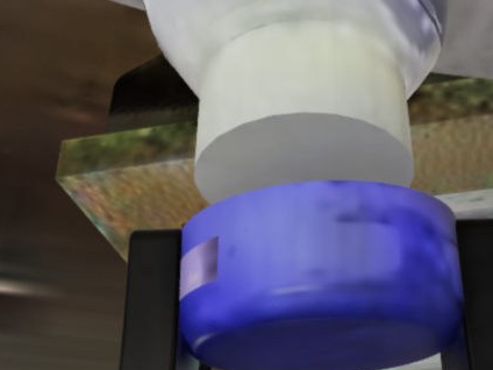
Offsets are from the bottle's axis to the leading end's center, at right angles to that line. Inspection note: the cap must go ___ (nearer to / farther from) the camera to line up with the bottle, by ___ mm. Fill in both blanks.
Farther from, 8 mm
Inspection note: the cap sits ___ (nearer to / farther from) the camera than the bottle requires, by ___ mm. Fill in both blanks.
Nearer to, 8 mm
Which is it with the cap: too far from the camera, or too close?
Too close to the camera, 8 mm.
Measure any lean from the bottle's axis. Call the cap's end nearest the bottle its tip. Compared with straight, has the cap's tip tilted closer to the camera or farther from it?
Closer to the camera.
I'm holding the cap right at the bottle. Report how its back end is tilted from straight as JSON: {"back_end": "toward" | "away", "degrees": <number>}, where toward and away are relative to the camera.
{"back_end": "away", "degrees": 8}
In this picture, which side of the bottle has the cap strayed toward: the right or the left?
It has strayed toward the right.
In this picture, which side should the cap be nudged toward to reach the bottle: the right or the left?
It should be nudged toward the left.
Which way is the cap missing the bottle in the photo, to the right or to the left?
It's missing it to the right.
